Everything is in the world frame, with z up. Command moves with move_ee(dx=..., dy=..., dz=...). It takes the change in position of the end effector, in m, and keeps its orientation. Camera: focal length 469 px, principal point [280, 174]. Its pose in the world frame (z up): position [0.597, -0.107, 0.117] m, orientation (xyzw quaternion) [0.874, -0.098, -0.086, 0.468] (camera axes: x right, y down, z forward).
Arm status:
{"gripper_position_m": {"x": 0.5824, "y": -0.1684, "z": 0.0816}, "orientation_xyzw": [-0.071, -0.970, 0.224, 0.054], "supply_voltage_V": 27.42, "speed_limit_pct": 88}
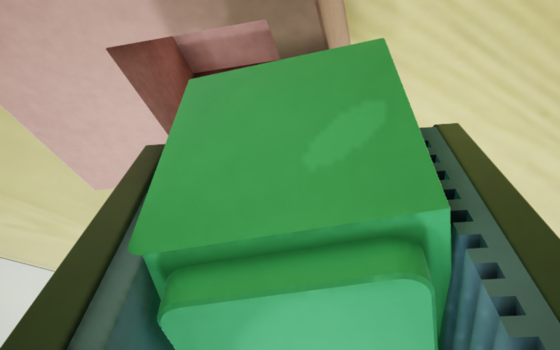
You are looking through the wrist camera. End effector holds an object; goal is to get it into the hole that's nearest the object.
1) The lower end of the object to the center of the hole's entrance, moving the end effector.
move_ee(dx=-0.0207, dy=-0.0026, dz=-0.0172)
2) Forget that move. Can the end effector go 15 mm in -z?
move_ee(dx=0.0000, dy=0.0000, dz=-0.0150)
